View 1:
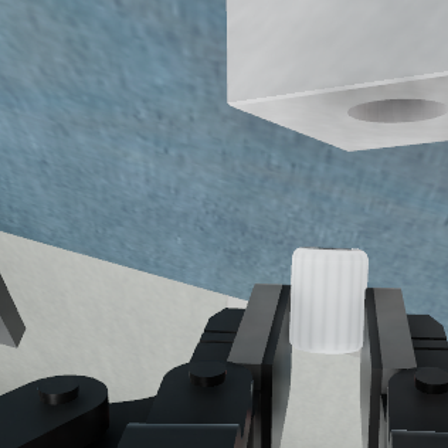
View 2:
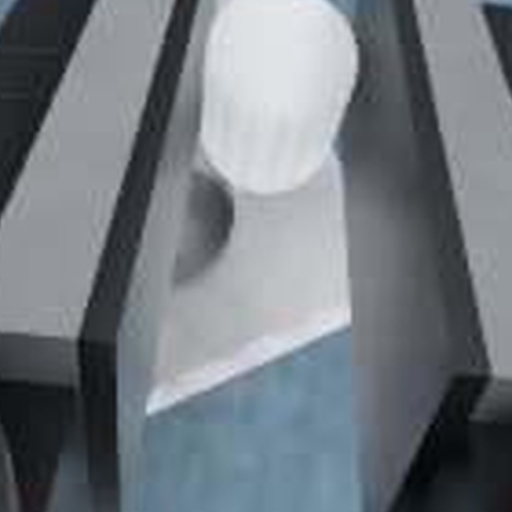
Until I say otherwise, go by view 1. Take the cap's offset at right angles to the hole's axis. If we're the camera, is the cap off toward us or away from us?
away from us
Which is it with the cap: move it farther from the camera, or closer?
Move it closer to the camera, 3 mm.
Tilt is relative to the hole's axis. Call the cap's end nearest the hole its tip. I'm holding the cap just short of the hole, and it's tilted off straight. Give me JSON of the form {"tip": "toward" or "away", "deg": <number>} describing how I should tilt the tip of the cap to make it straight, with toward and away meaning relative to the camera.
{"tip": "away", "deg": 6}
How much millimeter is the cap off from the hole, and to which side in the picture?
13 mm to the left
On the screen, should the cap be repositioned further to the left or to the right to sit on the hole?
It should be repositioned further to the right.
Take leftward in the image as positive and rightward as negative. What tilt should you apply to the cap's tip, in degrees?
4°
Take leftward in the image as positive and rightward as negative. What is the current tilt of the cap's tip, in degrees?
-4°
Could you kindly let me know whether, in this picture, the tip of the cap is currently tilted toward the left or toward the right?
The tip is tilted toward the right.
